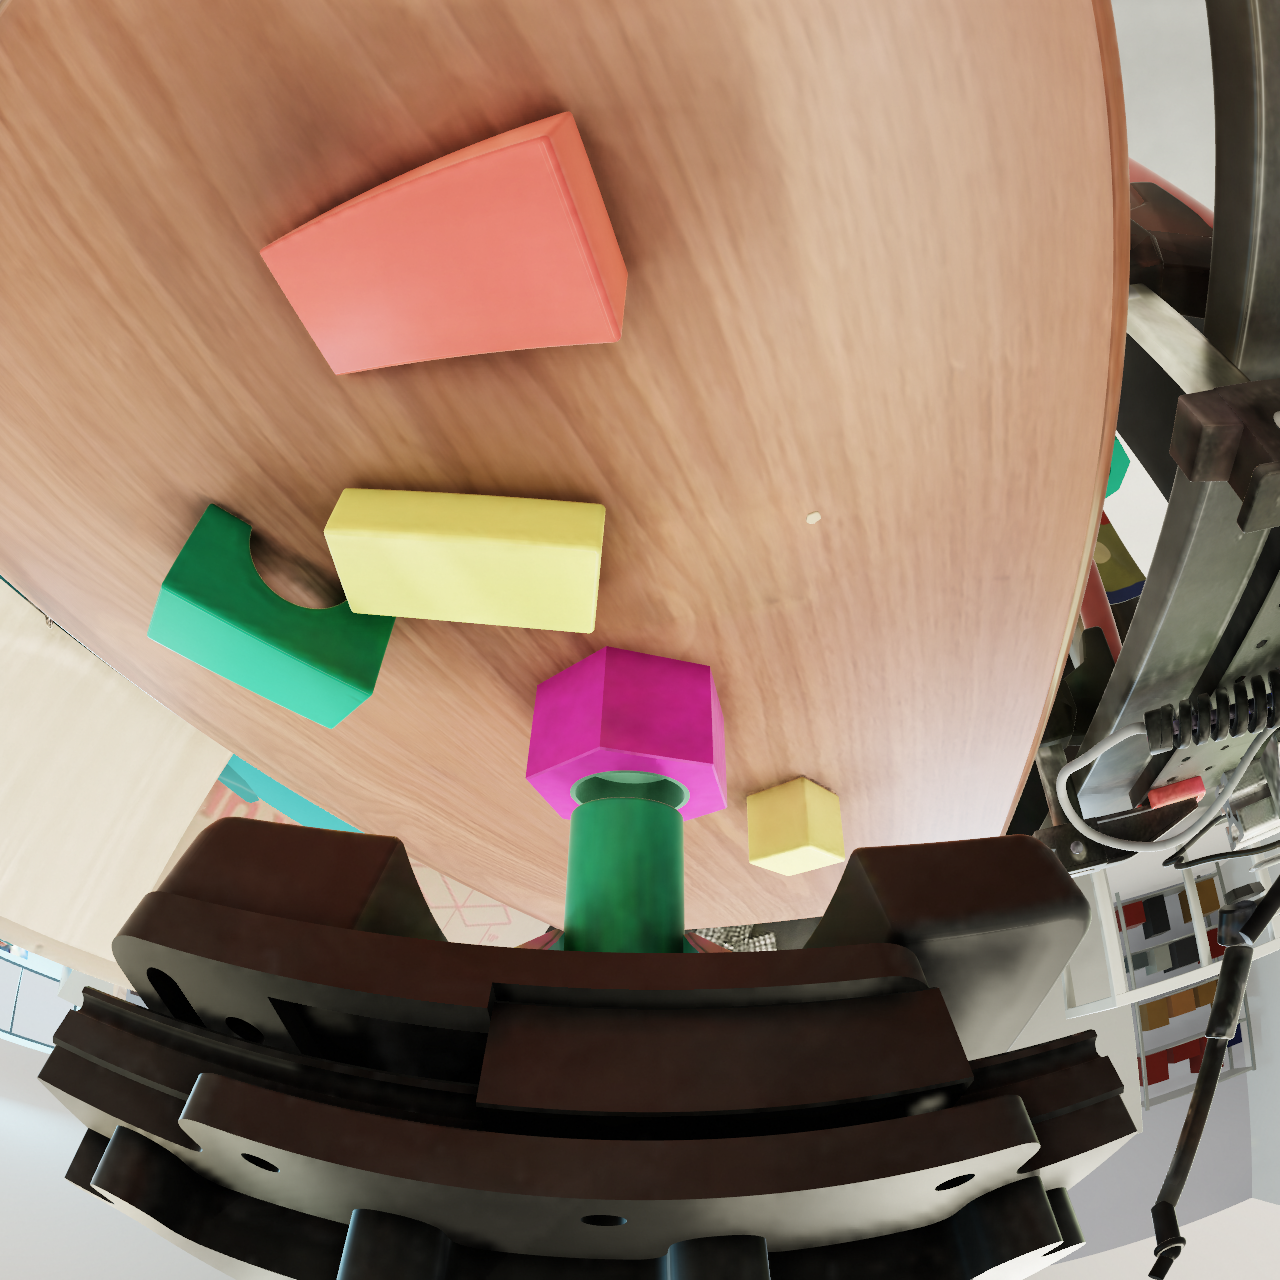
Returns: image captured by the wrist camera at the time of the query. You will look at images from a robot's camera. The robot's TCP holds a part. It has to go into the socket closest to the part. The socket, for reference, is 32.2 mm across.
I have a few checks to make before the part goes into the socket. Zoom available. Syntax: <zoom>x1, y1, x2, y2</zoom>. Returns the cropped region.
<zoom>440, 680, 830, 1070</zoom>
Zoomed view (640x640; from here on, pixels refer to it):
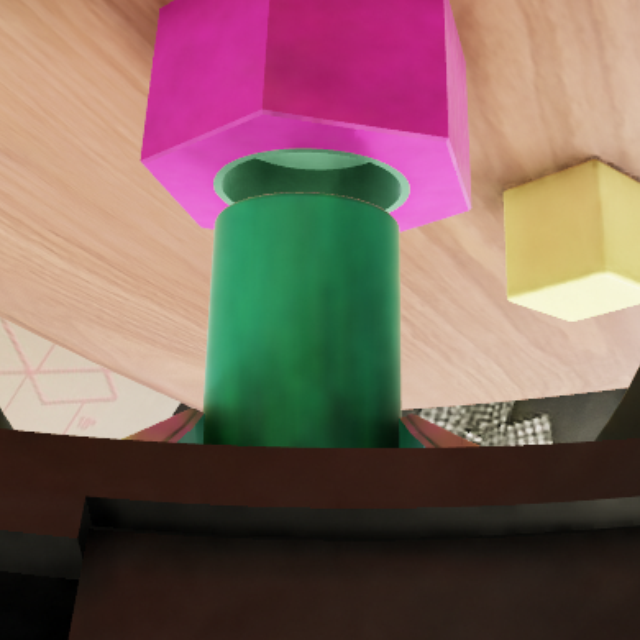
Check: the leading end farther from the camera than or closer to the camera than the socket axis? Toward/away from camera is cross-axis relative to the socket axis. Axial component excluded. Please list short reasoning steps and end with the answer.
Leading end at (307,225), socket at (311,190)
Gap along the axis ≈ 12.2 mm
Pushed straight in, it lands at (309,157)
Its miss has a component of 32.9 px closer to the camera
Scale that way ≈ 2.33 px/mm
Offset = 32.9 / 2.33 = 14.1 mm
Final answer: Closer
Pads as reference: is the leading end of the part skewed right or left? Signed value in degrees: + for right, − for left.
1
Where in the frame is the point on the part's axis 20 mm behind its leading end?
(303,343)
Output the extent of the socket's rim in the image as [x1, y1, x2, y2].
[222, 152, 401, 223]
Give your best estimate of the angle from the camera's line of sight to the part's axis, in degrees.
69
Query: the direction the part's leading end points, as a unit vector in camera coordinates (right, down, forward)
[0.02, -0.81, 0.59]
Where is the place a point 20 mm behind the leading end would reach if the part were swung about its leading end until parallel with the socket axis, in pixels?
(302,343)
